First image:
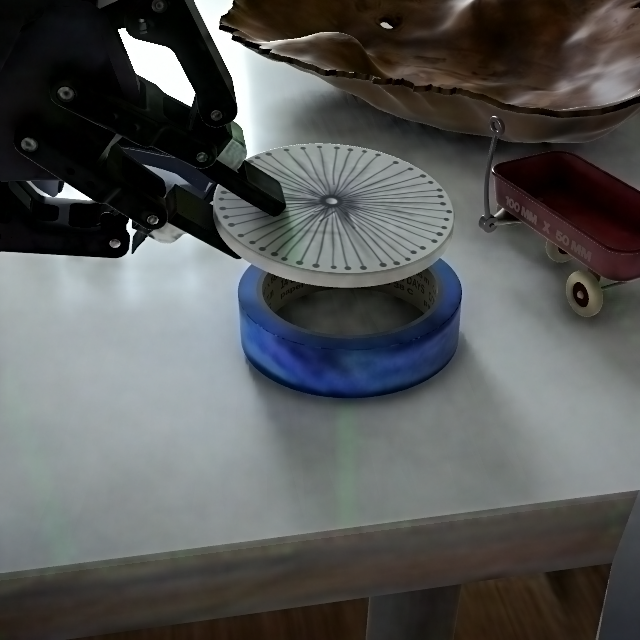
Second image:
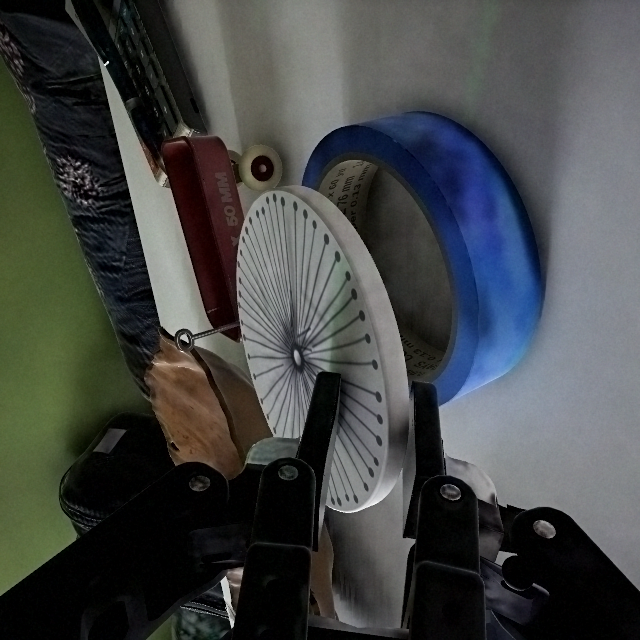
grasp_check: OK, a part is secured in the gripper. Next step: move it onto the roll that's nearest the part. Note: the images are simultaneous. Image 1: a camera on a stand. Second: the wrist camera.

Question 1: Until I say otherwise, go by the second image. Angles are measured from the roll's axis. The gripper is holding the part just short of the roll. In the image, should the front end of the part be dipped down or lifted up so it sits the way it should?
up
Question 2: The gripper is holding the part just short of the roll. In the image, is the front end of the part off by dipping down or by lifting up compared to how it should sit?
down
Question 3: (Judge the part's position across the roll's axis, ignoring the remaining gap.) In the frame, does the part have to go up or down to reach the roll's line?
It has to go up in the frame.
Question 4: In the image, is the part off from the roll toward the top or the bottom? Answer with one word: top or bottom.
bottom
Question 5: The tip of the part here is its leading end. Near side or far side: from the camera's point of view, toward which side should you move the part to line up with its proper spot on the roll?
Near side
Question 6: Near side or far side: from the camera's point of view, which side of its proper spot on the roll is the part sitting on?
Far side
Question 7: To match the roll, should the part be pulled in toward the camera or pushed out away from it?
Pulled in
